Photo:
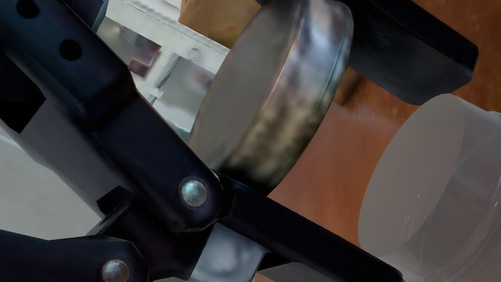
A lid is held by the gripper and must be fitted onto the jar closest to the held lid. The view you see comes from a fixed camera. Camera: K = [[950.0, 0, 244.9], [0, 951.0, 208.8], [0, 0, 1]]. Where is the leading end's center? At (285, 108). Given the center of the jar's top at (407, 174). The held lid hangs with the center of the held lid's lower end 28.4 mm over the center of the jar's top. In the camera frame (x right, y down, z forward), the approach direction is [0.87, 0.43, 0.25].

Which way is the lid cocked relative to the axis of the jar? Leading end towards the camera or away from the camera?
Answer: away

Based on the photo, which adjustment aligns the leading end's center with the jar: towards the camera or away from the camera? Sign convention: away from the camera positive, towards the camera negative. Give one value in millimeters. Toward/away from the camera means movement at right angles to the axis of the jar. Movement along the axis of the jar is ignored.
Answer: -1

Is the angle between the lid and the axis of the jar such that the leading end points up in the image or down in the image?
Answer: down

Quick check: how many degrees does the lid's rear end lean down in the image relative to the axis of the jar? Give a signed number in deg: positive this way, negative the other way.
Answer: -2
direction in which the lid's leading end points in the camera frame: [0.84, 0.44, 0.31]
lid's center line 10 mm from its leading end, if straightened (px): (241, 84)
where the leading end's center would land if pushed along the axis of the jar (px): (407, 172)
